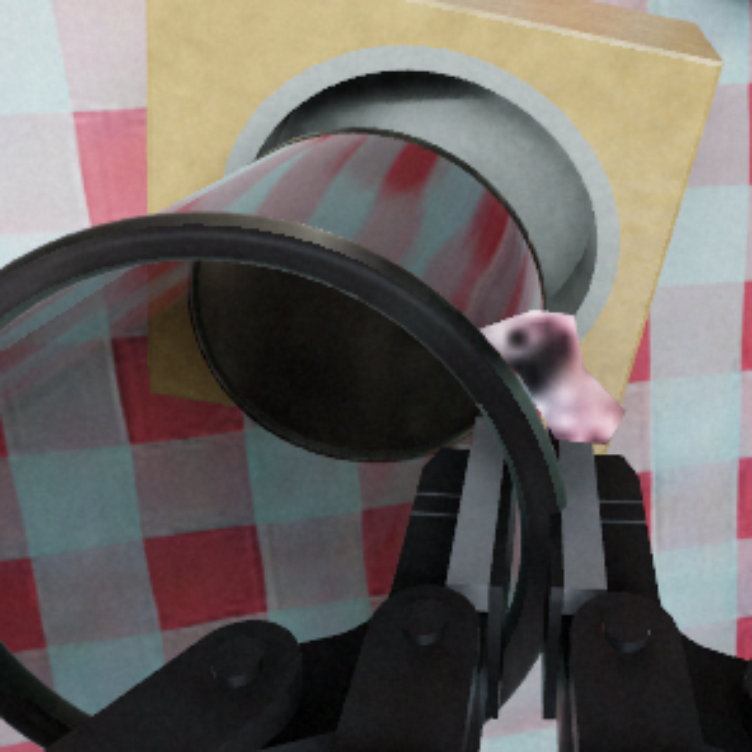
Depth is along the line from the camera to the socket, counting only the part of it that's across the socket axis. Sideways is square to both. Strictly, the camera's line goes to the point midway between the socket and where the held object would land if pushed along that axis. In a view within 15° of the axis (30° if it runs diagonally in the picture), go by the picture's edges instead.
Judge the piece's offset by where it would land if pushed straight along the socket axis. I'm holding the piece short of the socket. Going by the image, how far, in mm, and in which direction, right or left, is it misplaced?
6.9 mm, left
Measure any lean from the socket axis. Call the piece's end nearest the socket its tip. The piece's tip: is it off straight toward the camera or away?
Away, by 10°.
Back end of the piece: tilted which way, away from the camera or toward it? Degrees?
Toward the camera, 10°
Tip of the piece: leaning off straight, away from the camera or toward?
Away
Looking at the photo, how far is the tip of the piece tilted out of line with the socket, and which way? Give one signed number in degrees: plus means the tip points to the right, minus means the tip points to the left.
4°
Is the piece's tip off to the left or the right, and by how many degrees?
The right, 4°
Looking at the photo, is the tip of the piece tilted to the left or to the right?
To the right.
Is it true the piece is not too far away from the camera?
No
